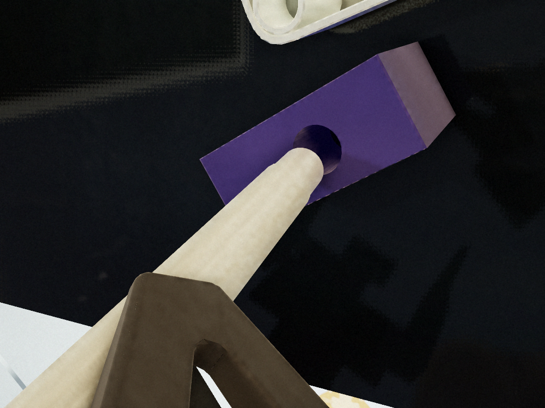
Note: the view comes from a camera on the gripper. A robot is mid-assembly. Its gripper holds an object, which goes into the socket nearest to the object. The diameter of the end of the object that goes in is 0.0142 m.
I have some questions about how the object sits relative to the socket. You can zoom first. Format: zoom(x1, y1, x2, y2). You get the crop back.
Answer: zoom(220, 50, 400, 230)
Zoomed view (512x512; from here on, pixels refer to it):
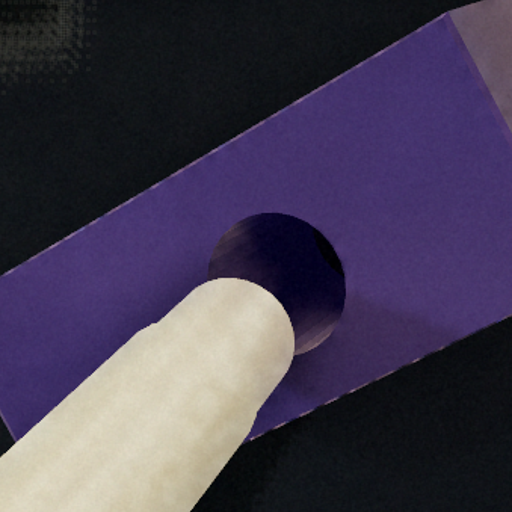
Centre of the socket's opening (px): (275,285)
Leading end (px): (236,335)
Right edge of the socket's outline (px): (346,292)
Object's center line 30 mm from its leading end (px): (139,441)
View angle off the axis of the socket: 24°
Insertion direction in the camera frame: [0.41, -0.30, 0.86]
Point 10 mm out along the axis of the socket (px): (240,307)
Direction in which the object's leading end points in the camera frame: [0.32, -0.36, 0.88]
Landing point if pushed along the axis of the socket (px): (263,317)
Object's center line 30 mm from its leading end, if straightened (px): (110,419)
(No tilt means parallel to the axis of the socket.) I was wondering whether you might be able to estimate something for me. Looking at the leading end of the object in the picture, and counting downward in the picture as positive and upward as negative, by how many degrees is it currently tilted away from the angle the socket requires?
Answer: -3°
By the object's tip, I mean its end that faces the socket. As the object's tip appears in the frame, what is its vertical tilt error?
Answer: Tip tilted up
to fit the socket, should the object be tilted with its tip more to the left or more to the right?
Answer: right
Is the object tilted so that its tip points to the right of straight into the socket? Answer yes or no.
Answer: no
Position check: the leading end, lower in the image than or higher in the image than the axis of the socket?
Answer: Lower
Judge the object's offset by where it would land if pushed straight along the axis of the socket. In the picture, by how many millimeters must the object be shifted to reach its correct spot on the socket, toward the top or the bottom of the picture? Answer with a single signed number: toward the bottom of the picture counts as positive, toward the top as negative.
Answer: -4 mm
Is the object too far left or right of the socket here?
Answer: left
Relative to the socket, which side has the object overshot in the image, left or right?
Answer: Left
